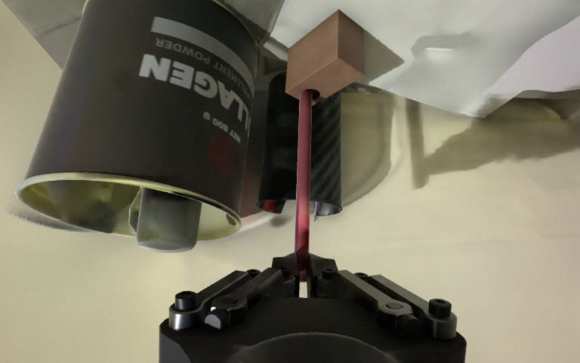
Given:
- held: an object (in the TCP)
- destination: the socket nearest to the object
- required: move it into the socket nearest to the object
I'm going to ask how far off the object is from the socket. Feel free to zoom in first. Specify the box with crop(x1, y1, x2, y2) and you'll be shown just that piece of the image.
crop(250, 60, 350, 160)
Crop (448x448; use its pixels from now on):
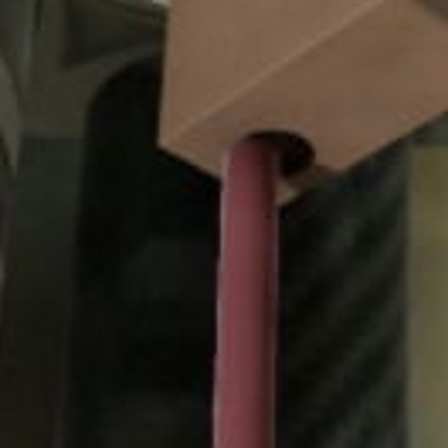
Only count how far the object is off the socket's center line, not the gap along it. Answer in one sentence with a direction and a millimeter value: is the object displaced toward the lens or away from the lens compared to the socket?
It is displaced 2.2 mm toward the lens.
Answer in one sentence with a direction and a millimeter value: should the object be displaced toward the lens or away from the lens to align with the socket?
It should be displaced 2.2 mm away from the lens.
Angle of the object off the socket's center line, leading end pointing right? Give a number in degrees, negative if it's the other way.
-1
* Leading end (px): (251, 151)
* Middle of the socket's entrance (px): (274, 154)
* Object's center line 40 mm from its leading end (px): (245, 373)
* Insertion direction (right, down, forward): [0.06, -0.92, 0.38]
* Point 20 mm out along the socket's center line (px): (269, 261)
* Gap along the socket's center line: 1.2 mm
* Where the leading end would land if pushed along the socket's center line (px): (252, 145)
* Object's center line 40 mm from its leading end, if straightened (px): (239, 374)
